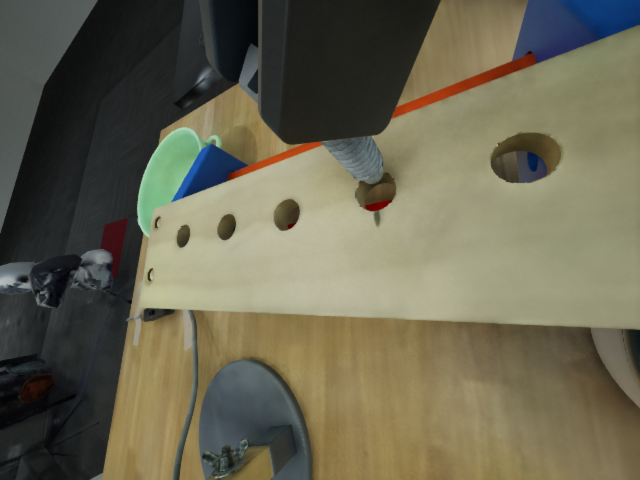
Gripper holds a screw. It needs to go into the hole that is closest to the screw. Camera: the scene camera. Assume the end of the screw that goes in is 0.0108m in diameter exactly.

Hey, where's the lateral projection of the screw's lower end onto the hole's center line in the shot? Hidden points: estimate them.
(373, 189)
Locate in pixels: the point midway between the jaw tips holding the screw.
(294, 98)
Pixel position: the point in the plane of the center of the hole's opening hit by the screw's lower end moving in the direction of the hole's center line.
(375, 176)
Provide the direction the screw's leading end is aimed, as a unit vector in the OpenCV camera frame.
[0.49, 0.14, 0.86]
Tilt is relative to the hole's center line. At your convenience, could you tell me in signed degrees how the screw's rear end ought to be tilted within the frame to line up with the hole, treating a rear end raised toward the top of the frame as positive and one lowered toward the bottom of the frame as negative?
+2°
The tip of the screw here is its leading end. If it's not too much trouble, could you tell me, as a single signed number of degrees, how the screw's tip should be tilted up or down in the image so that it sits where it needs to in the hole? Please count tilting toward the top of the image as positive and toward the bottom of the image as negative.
-2°
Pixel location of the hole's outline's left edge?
(355, 195)
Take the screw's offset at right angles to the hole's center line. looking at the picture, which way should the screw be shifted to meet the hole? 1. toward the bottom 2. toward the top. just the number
1
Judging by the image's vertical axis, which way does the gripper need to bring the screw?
Down
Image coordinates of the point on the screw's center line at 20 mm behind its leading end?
(352, 146)
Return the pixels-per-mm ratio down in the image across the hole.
2.6
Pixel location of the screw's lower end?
(373, 174)
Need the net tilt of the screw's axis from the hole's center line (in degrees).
2°
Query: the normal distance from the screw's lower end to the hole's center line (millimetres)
5.5 mm
